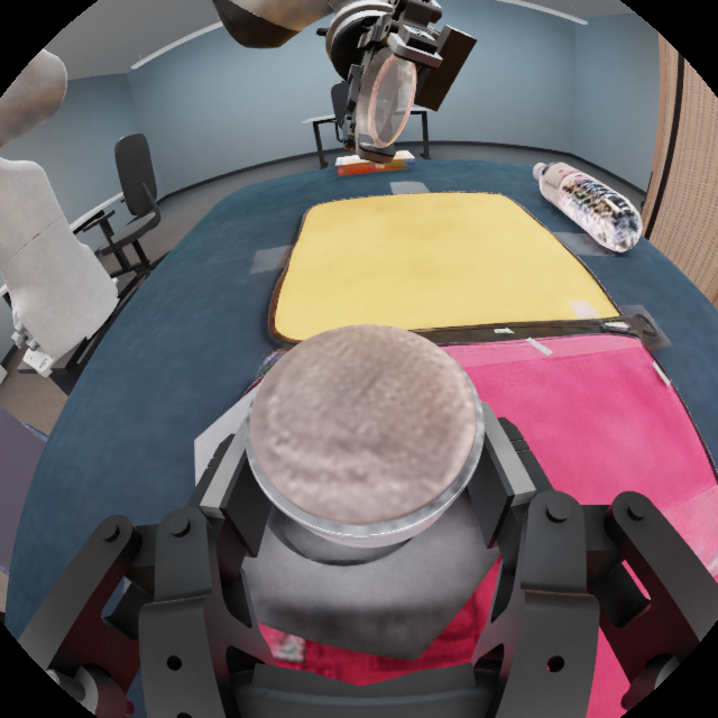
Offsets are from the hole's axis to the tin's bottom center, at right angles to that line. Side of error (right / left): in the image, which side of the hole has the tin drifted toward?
Right
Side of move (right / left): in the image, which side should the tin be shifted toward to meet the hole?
Left
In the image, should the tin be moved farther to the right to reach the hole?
No
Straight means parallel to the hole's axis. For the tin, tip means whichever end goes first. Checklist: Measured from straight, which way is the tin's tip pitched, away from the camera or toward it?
The tip is pitched 3° away from the camera.
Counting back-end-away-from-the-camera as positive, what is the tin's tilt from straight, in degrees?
-3 degrees
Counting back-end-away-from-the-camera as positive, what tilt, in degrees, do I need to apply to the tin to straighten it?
3 degrees
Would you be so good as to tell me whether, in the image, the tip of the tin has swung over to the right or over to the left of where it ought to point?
It has swung 2° over to the left.
